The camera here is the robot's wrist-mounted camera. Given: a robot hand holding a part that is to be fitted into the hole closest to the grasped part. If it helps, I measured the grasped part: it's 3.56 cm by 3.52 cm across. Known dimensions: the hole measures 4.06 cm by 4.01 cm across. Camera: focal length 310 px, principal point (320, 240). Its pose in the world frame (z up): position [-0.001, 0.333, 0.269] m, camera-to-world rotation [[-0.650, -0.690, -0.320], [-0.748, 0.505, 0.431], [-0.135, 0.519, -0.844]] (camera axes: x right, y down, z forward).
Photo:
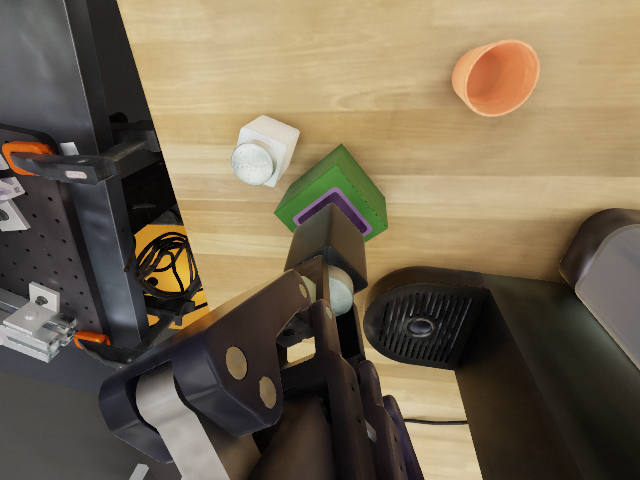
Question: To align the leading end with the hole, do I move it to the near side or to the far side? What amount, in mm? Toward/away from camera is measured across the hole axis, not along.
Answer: far side, 8 mm
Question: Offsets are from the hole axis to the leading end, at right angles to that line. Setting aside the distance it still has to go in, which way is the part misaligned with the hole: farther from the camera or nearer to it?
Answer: Nearer
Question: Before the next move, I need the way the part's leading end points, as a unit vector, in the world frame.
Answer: [0.06, 0.03, -1.00]
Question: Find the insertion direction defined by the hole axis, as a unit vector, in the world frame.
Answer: [0.00, 0.00, -1.00]
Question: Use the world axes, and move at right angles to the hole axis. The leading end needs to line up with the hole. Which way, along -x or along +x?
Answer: -x
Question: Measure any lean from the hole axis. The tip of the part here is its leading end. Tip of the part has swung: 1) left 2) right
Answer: 1
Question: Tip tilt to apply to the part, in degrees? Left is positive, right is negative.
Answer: -4°
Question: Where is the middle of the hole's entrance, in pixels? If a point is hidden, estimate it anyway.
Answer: (332, 224)
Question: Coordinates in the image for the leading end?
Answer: (329, 233)
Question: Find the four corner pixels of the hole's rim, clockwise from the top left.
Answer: (296, 219), (335, 190), (369, 229), (329, 254)
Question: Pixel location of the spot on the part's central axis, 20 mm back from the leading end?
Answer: (327, 249)
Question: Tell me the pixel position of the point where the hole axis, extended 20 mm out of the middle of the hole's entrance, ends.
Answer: (329, 237)
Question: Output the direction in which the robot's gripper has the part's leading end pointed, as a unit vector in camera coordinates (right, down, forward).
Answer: [0.07, -0.54, 0.84]
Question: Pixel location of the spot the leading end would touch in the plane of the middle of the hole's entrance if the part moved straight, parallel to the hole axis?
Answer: (333, 214)
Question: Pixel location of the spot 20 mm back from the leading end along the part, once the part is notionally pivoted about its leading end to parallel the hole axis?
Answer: (325, 248)
